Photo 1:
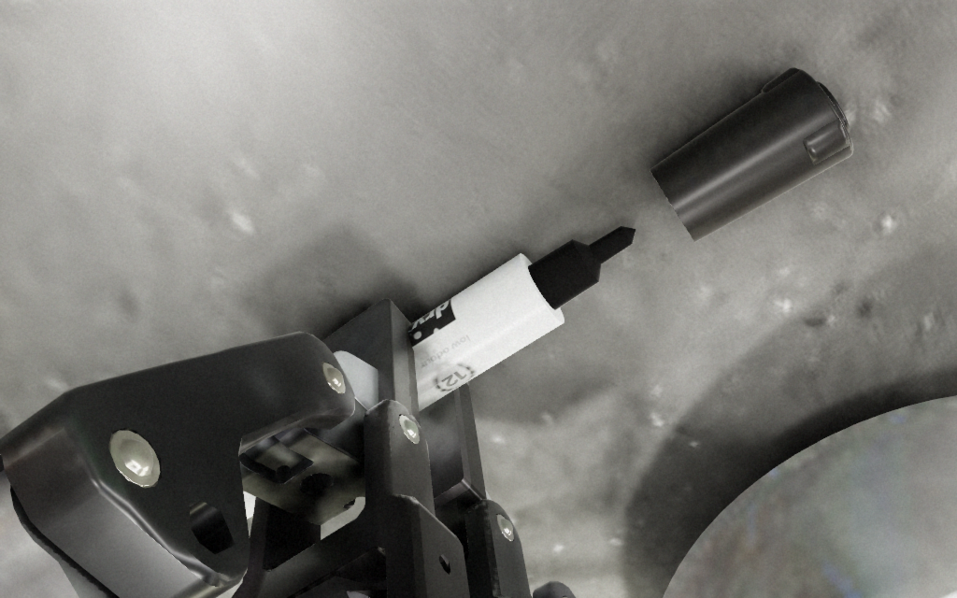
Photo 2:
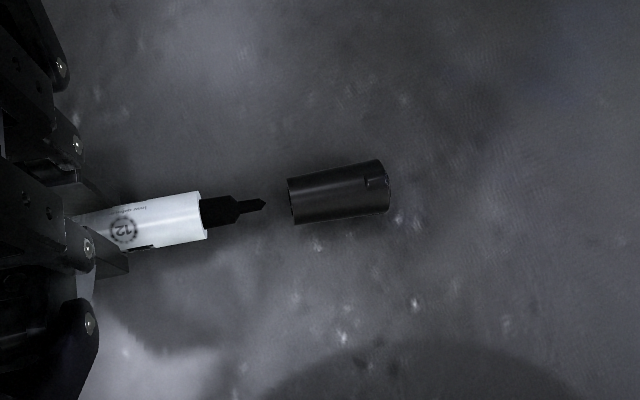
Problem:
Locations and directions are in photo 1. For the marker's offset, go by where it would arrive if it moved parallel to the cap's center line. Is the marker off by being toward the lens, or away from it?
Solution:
Toward the lens, 1.6 mm.
